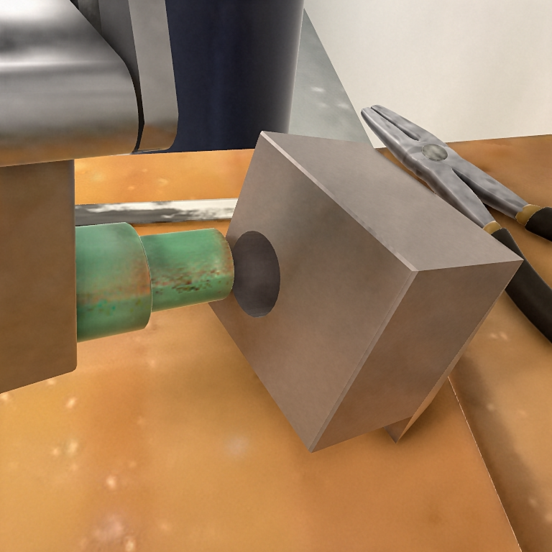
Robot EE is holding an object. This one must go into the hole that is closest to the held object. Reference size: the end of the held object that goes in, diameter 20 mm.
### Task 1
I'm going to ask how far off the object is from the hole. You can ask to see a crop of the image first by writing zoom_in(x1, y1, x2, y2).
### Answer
zoom_in(0, 110, 330, 440)
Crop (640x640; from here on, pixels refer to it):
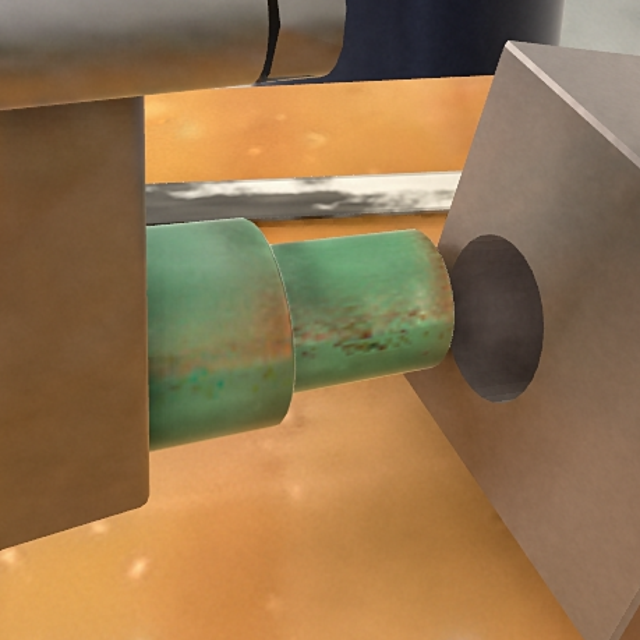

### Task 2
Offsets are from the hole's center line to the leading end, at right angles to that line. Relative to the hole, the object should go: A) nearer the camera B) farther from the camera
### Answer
A

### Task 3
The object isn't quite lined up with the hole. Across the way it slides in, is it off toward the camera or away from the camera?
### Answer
away

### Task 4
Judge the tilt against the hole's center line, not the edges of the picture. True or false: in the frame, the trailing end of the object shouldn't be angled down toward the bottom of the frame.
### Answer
True

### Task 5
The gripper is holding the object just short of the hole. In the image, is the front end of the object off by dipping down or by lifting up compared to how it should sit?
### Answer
up

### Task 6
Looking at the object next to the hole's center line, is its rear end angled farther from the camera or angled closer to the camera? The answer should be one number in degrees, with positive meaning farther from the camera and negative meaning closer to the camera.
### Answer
5

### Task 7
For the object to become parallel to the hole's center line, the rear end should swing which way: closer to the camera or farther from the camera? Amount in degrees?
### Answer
Closer, 5 degrees
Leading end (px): (422, 298)
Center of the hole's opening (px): (491, 319)
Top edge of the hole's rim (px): (485, 234)
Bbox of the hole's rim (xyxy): [446, 234, 543, 402]
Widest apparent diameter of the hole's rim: 168 px
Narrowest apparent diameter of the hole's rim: 97 px
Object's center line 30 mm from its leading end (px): (212, 330)
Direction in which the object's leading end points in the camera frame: [0.83, -0.15, 0.54]
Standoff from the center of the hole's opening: 5 mm
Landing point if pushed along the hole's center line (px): (454, 296)
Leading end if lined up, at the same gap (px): (459, 321)
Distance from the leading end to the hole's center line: 10 mm
